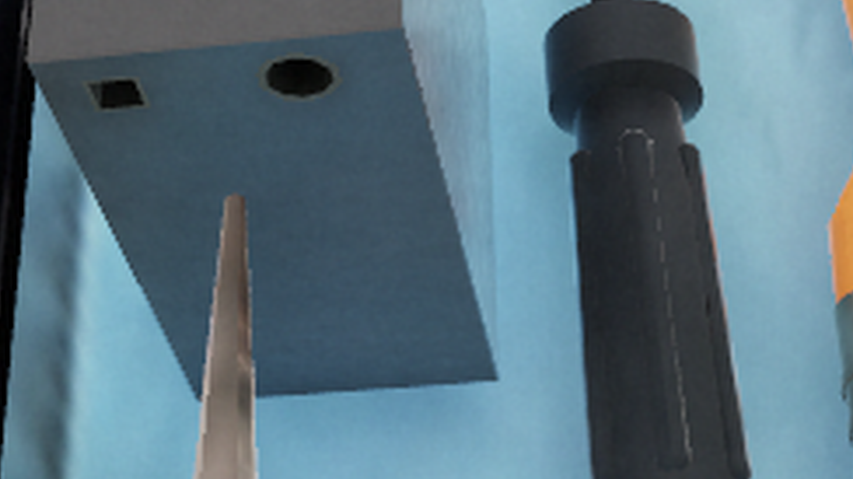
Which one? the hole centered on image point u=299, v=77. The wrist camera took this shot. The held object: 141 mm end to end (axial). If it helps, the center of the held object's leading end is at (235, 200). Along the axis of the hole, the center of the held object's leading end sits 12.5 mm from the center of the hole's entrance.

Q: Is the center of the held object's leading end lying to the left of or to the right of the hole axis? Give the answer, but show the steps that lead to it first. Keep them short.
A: Leading end at (235, 200), hole at (299, 77)
Gap along the axis ≈ 12.5 mm
Pushed straight in, it lands at (240, 95)
Its miss has a component of 57.6 px to the left
Scale that way ≈ 9.82 px/mm
Offset = 57.6 / 9.82 = 5.9 mm
Final answer: left
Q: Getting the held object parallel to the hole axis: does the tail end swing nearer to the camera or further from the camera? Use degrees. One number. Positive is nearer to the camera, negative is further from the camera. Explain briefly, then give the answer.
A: If it were straight, the held object would be seen about 59° from end-on
It's seen about 47° from end-on
Its tail end leans 59 - 47 = 12° nearer to the camera, so its leading end points further from the camera
Final answer: -12
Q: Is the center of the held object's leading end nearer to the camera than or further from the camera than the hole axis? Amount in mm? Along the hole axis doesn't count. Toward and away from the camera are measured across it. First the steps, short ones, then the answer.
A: Leading end at (235, 200), hole at (299, 77)
Gap along the axis ≈ 12.5 mm
Pushed straight in, it lands at (240, 95)
Its miss has a component of 19.4 px further from the camera
Scale that way ≈ 5.52 px/mm
Offset = 19.4 / 5.52 = 3.5 mm
Final answer: further, 3.5 mm
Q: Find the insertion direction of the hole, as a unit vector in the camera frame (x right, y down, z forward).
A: [0.02, -0.78, 0.62]
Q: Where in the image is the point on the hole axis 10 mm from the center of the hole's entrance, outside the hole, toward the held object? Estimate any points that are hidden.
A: (296, 161)
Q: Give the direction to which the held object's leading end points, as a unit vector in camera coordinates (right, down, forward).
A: [0.00, -0.63, 0.77]
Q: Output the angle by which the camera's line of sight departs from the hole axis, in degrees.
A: 56°
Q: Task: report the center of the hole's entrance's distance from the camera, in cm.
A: 22.9 cm
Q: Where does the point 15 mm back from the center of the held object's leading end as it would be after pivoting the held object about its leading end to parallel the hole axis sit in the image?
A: (229, 337)
